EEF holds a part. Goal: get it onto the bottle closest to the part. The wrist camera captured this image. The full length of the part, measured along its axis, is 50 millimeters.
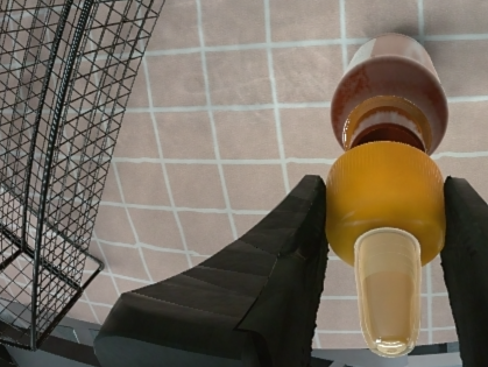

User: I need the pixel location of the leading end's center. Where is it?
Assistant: (385, 186)
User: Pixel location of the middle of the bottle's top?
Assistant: (387, 159)
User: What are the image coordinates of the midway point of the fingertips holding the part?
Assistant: (385, 205)
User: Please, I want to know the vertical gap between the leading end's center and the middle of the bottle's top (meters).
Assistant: 0.0186 m
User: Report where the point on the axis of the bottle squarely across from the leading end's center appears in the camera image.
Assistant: (386, 186)
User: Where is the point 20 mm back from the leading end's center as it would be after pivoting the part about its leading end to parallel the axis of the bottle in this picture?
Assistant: (383, 224)
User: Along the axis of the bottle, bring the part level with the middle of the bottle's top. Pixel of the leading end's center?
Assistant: (386, 160)
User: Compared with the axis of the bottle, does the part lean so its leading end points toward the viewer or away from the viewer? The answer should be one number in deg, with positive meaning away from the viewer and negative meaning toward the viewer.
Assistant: -15.8
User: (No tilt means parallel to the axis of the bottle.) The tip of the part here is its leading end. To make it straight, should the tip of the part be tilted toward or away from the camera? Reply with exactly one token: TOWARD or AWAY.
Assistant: AWAY
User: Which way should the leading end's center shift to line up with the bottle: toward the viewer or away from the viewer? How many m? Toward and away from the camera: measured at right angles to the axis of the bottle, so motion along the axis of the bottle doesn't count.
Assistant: Toward, 0.0002 m
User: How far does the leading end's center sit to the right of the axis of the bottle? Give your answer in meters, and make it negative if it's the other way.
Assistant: -0.0003
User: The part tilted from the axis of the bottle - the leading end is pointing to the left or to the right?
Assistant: Left
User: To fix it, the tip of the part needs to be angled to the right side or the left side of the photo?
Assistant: It needs to be angled to the right side.
